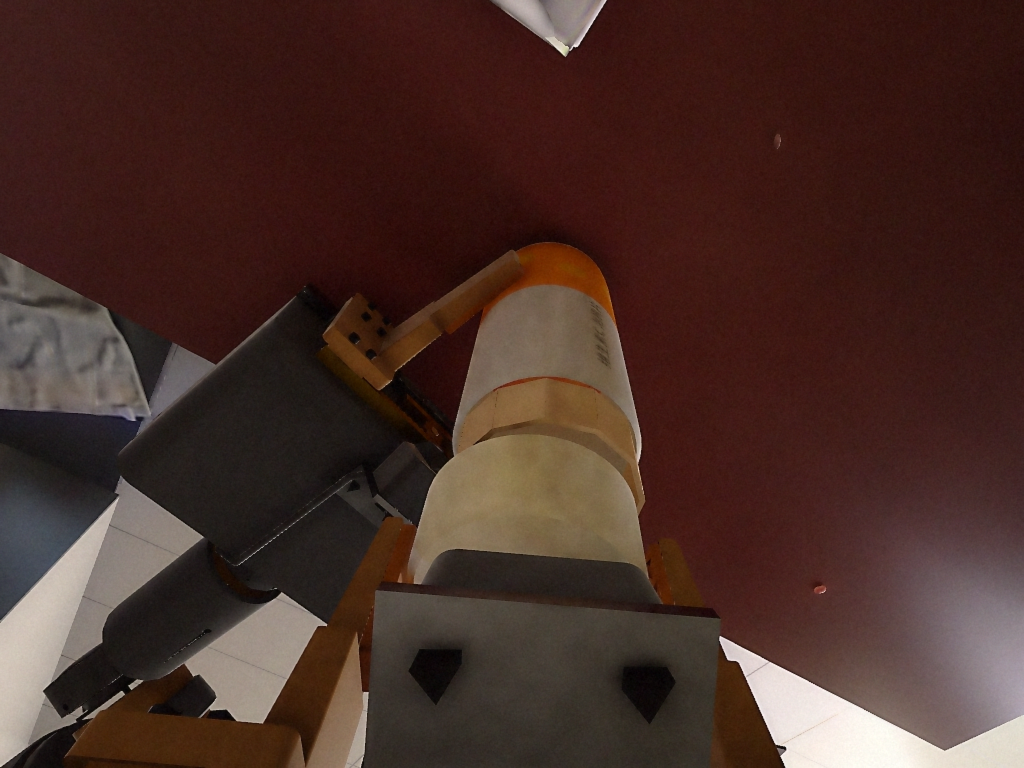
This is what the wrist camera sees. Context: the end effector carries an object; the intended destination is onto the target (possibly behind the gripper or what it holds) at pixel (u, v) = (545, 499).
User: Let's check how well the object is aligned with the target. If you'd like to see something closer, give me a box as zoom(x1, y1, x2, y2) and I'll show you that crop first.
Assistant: zoom(370, 330, 720, 680)
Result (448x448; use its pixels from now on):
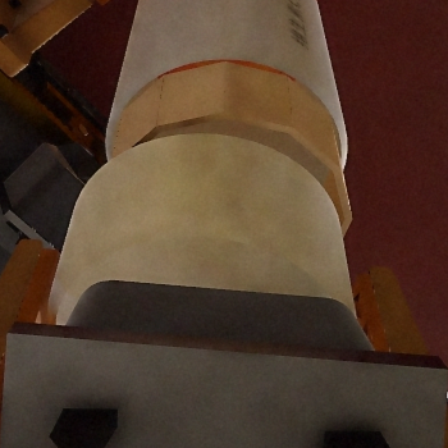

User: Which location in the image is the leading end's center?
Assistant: (204, 243)

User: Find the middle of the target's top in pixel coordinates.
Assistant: (224, 216)

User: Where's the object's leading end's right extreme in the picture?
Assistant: (340, 249)

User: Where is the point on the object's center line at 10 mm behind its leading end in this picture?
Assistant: (202, 282)

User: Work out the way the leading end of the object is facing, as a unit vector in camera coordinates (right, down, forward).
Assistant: [0.06, -0.50, 0.86]

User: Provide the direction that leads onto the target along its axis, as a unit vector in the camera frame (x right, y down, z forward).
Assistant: [0.06, -0.51, 0.86]

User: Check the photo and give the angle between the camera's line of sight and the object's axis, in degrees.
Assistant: 44

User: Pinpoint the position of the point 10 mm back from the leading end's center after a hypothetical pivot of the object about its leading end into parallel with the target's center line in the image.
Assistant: (203, 283)

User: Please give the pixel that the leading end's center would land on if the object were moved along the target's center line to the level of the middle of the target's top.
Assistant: (205, 234)

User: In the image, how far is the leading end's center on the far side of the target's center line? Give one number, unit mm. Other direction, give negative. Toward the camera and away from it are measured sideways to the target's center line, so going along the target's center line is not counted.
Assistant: 4.6

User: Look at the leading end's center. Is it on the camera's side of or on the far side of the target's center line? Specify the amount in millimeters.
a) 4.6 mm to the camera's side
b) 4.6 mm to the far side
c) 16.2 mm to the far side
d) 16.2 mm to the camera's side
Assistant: b

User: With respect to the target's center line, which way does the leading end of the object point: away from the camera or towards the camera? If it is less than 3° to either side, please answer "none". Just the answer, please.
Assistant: none
